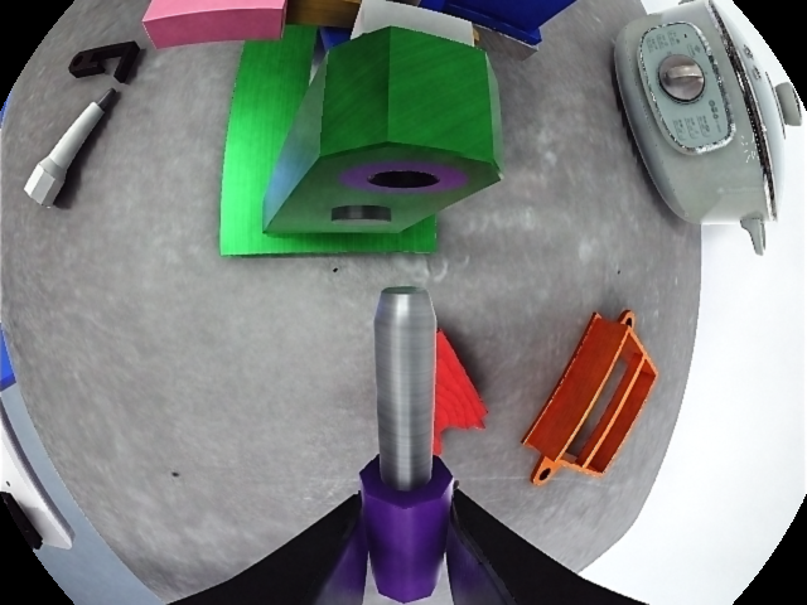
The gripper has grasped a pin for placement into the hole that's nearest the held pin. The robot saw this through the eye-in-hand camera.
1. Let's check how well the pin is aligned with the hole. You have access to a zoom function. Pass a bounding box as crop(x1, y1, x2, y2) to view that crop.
crop(140, 50, 590, 500)
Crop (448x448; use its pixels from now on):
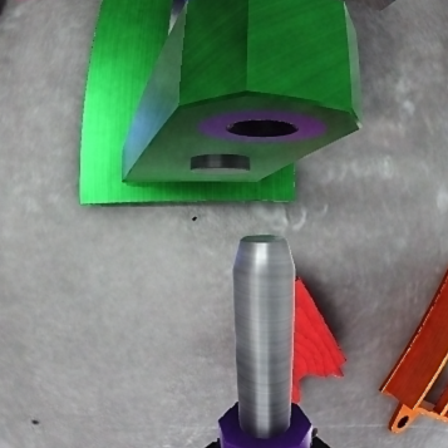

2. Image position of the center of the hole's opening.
[262, 128]

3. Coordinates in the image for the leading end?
[263, 237]

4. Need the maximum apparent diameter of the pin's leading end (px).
53 px

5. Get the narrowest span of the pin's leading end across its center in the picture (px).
6 px

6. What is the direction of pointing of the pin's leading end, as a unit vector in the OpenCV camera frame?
[-0.01, -0.99, -0.16]

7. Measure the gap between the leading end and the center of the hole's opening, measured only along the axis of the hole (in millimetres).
14.8 mm

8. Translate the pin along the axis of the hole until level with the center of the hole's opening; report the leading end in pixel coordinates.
[262, 120]

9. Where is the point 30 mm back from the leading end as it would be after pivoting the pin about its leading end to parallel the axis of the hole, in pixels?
[264, 425]

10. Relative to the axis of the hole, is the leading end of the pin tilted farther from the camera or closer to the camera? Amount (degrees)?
0°

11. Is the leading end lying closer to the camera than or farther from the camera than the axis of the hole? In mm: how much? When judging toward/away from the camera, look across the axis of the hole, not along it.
closer, 4.6 mm
